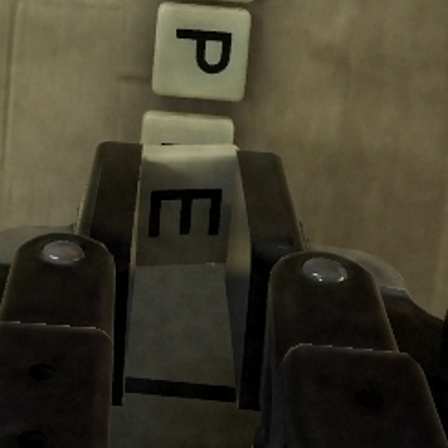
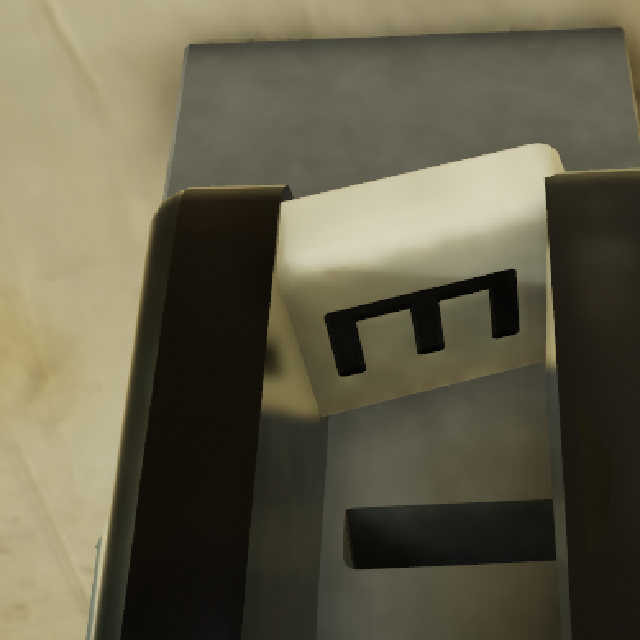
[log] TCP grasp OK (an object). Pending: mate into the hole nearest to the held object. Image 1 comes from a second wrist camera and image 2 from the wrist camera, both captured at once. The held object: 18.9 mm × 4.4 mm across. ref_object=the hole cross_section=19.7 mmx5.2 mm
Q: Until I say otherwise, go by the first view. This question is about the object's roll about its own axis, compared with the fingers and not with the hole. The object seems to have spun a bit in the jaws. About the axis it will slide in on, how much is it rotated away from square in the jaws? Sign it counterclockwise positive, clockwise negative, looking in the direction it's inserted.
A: 13°
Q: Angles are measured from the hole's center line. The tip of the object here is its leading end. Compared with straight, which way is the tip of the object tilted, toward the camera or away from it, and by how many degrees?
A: Away from the camera, 9°
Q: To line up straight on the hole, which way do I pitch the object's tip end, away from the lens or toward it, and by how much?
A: Toward the lens, 9°
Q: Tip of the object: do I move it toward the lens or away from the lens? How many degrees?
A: Toward the lens, 9°
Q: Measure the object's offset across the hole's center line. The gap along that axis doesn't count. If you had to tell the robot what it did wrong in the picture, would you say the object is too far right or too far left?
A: I'd say it's too far left.
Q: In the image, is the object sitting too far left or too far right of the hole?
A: Left
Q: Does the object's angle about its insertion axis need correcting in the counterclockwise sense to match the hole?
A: No.
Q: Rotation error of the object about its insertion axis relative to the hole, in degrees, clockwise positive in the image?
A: -12
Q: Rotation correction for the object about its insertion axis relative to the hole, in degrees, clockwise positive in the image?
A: +12
